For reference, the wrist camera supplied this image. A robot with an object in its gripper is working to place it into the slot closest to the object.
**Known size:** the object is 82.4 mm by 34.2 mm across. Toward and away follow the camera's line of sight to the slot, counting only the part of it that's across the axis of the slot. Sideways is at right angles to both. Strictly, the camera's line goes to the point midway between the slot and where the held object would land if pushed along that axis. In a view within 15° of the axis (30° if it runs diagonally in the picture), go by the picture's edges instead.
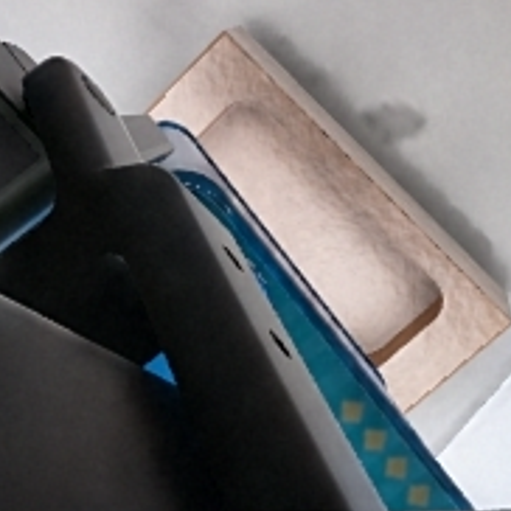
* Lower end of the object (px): (225, 301)
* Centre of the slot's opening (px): (302, 238)
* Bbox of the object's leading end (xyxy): [65, 120, 379, 477]
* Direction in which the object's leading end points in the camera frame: [-0.07, -0.06, 1.00]

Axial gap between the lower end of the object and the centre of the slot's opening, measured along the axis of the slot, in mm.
Unclear at this size: about 53 to 83 mm. A closer look would help.
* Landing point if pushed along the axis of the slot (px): (277, 217)

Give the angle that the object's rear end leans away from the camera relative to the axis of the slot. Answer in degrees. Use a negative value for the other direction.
-11.5

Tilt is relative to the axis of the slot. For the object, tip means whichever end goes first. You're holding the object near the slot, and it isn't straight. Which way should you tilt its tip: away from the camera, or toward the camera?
toward

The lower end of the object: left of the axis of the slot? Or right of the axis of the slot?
Left

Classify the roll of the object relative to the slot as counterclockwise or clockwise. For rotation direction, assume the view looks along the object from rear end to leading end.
Clockwise

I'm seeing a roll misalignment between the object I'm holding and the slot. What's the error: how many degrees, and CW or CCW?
7.4° CW
